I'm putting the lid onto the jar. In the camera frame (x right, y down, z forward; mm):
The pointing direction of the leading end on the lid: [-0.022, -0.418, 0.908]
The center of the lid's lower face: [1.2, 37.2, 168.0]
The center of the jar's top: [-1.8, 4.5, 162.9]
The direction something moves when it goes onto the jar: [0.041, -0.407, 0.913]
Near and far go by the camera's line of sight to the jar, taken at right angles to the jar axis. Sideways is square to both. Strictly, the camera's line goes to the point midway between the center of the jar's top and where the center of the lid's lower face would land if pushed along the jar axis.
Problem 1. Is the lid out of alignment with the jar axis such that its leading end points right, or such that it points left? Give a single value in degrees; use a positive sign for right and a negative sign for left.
-4
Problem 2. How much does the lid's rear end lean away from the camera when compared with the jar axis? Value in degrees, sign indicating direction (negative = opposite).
0
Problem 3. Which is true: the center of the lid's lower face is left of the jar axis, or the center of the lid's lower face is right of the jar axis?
right
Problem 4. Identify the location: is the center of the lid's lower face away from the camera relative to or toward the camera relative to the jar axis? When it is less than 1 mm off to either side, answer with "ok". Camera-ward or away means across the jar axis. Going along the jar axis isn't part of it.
away
